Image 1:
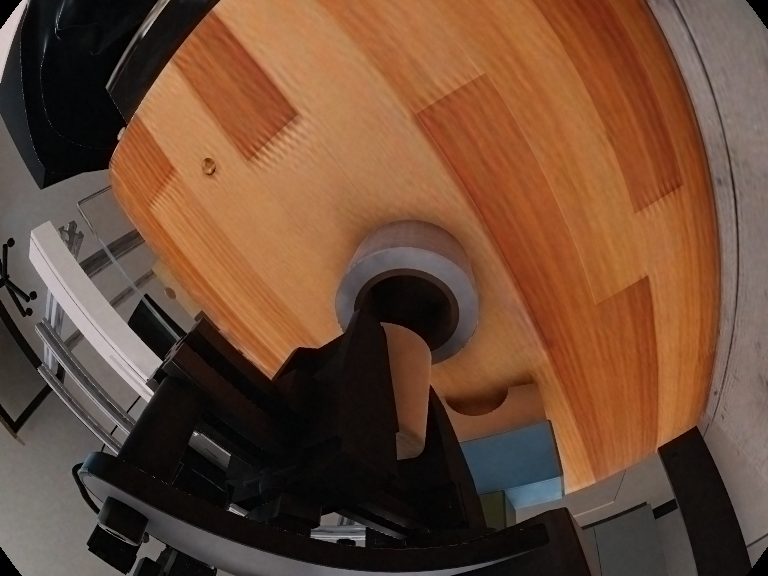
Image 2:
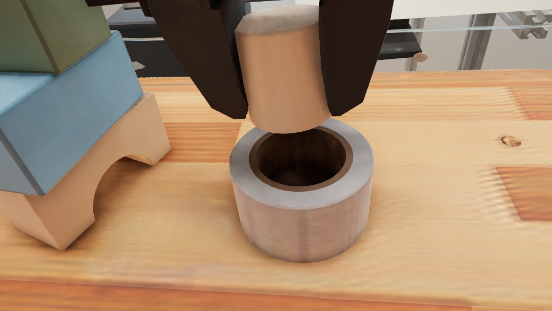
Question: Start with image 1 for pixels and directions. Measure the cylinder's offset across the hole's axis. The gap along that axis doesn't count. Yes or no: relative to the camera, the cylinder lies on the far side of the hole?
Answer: Yes
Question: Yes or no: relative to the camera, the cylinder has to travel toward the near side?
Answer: Yes
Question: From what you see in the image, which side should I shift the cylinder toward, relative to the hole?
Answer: The right
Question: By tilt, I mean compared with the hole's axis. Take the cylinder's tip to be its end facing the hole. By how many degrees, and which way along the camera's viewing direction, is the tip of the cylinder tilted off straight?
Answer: 6° toward the camera
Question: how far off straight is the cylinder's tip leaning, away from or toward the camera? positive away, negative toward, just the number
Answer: -6°
